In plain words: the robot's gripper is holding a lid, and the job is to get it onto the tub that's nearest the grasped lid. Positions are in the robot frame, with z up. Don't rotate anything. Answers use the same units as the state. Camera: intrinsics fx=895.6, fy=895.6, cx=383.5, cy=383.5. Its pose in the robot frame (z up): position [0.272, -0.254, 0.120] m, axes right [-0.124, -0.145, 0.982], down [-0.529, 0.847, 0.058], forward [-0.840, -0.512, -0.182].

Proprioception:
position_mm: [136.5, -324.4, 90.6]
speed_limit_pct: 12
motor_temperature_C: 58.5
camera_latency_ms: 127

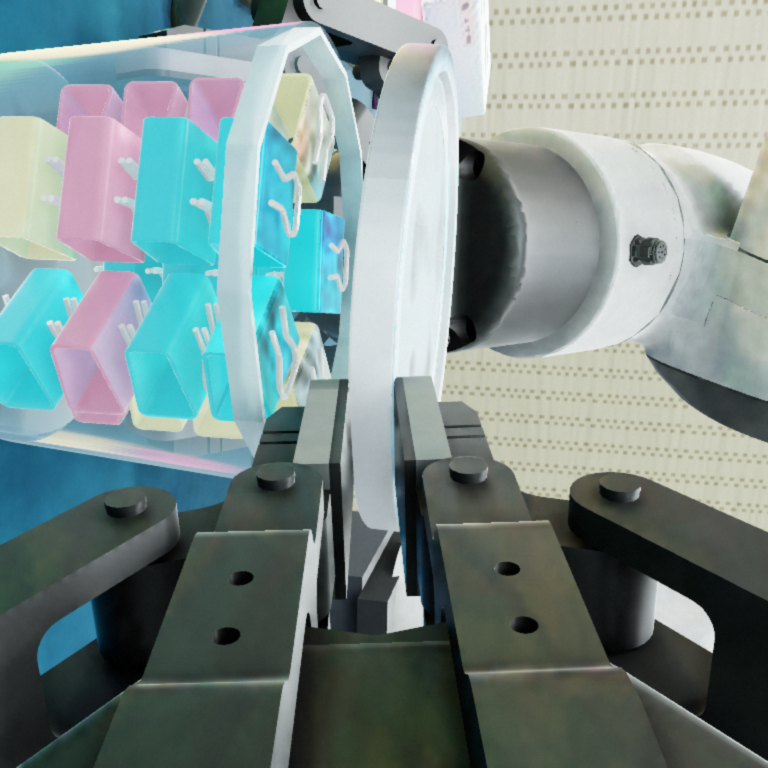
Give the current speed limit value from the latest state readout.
12%

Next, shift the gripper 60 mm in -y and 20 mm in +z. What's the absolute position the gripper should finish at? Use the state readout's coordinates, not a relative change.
[136.5, -384.4, 110.6]
